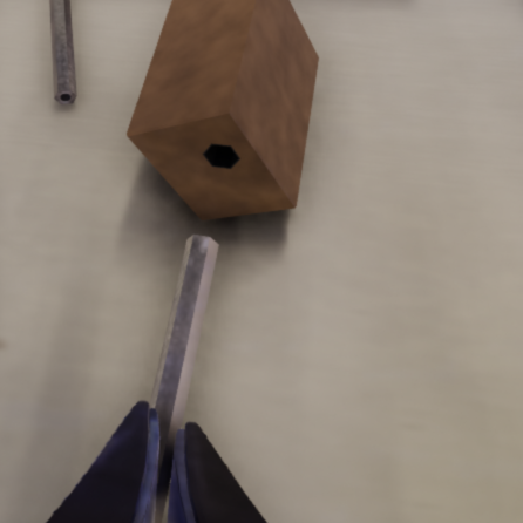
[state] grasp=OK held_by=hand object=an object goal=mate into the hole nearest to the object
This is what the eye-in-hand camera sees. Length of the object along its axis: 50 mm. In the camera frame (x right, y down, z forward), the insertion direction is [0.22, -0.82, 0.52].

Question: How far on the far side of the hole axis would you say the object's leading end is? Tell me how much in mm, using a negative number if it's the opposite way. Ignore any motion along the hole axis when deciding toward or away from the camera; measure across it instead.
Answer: 1
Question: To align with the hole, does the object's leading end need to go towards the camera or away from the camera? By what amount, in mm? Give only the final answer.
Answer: 1 mm towards
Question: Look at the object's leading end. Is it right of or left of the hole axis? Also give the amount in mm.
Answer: 0 mm
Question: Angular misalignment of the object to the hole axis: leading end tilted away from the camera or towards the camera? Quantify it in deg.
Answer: 8° towards
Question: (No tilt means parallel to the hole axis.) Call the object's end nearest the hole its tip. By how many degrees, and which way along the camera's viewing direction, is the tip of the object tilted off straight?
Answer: 8° toward the camera
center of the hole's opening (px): (221, 156)
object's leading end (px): (203, 241)
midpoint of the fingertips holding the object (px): (156, 452)
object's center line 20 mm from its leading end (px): (177, 357)
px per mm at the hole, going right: 5.5
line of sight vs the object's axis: 69°
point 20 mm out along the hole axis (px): (199, 249)
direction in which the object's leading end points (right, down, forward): [0.21, -0.89, 0.40]
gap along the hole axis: 18 mm
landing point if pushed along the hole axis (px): (222, 158)
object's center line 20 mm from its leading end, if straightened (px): (177, 352)
